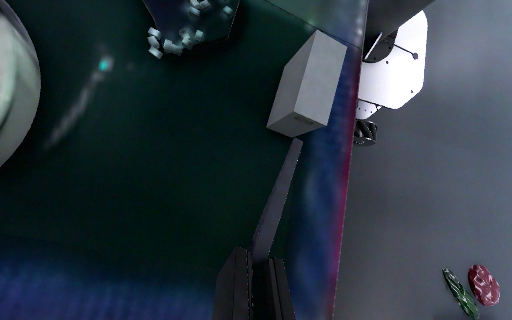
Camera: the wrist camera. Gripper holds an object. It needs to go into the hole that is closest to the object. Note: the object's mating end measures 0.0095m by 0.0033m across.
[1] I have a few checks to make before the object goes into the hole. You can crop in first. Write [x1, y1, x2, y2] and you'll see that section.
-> [240, 80, 350, 190]
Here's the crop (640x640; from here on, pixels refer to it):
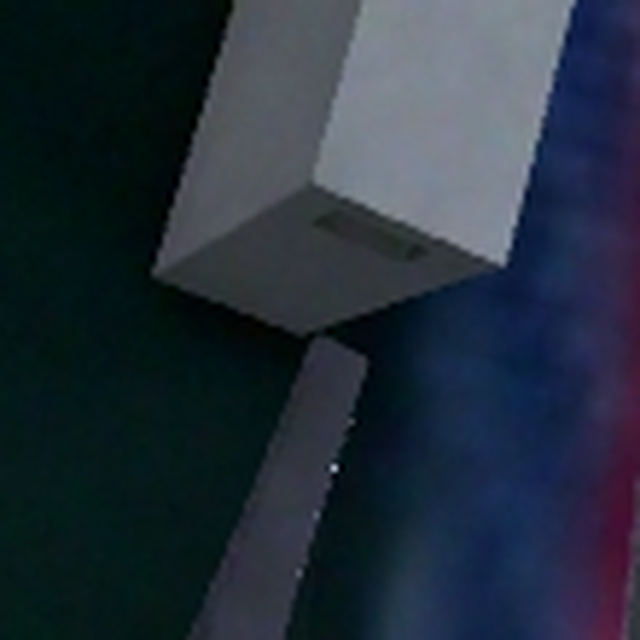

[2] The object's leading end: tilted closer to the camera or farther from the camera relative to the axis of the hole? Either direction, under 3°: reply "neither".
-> neither

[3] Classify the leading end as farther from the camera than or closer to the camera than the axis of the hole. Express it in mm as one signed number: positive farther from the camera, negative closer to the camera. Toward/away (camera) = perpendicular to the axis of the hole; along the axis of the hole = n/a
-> 3.4

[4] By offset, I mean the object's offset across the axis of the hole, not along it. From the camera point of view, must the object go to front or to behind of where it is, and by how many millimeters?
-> To front, 3.4 mm

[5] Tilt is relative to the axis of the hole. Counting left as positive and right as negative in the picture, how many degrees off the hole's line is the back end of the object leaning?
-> 4.4°

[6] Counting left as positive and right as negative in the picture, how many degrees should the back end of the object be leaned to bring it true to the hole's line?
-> -4.4°

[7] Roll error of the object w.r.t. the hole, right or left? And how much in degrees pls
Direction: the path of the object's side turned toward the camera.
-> Unclear from this view: probably between 10.0° left and 21.0° right. I'd look again from closer, or from another side.
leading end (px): (341, 348)
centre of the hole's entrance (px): (370, 237)
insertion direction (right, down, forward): [0.29, -0.95, 0.14]
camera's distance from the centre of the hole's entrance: 13.4 cm
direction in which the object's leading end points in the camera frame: [0.36, -0.93, 0.11]

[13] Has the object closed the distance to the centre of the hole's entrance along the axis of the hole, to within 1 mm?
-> no
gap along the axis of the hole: 11.7 mm
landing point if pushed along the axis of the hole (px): (369, 249)
